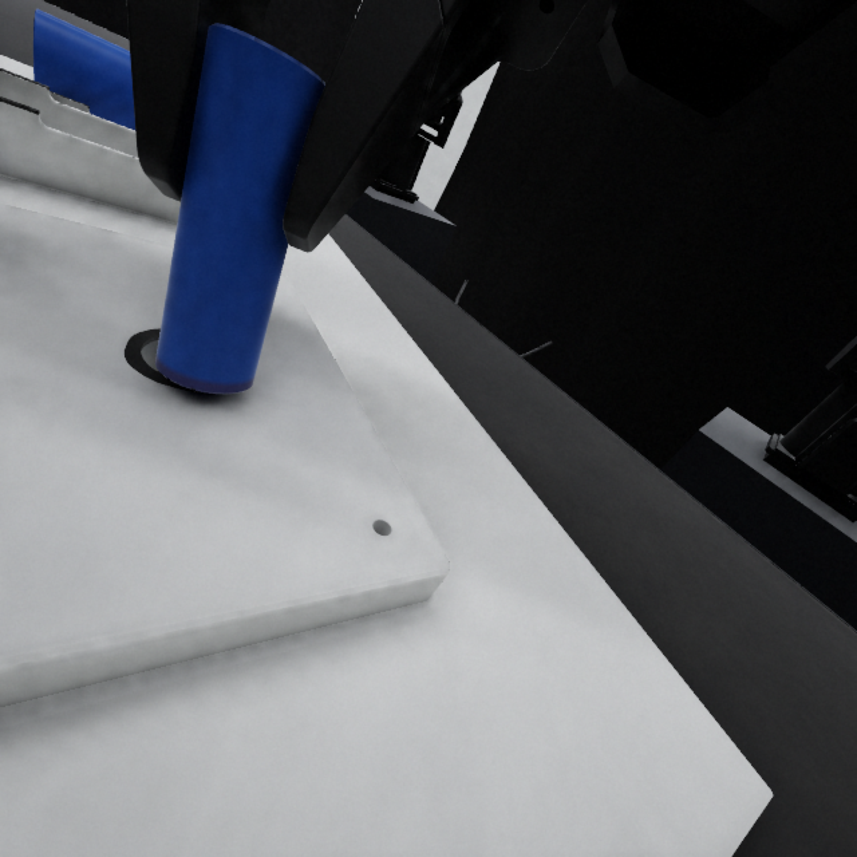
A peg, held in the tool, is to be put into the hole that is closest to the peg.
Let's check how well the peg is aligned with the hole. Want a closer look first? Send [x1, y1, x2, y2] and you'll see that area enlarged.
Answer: [0, 0, 520, 520]
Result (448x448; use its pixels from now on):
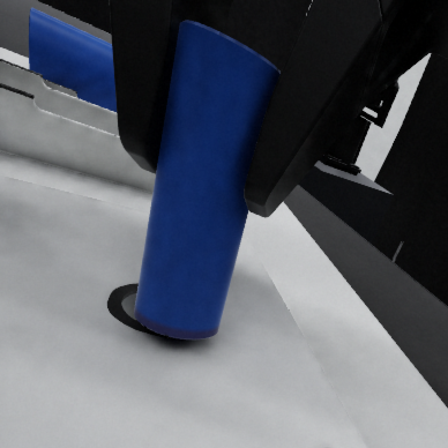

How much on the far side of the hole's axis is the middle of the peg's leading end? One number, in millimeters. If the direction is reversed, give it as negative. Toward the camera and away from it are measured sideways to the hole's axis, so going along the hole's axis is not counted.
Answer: -8.2

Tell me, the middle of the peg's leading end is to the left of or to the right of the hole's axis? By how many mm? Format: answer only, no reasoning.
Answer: Right, 2.7 mm

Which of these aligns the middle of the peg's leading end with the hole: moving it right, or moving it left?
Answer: Left

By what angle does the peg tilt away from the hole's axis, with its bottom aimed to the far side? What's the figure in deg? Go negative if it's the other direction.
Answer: -9

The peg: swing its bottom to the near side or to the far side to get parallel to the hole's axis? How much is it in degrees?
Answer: Far side, 9 degrees
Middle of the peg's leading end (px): (177, 322)
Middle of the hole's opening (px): (166, 308)
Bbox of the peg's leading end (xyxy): [133, 305, 217, 341]
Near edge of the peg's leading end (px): (175, 339)
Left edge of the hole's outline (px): (121, 299)
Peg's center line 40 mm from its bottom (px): (220, 115)
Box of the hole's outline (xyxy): [121, 288, 206, 331]
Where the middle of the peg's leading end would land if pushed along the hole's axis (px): (175, 331)
